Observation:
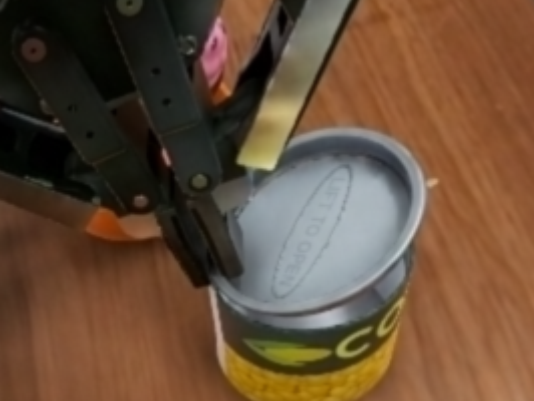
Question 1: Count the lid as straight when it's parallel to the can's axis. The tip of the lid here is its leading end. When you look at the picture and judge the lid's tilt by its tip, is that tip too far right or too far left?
The tip is too far right.

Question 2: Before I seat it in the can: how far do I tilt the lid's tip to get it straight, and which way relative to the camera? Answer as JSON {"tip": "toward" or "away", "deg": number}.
{"tip": "toward", "deg": 6}

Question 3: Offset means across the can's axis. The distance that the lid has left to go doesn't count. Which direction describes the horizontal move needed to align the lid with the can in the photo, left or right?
Left

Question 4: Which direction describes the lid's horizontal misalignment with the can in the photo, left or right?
Right

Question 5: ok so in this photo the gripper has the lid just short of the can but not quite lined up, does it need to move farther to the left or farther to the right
farther to the left

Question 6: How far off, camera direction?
2.6 mm too close to the camera.
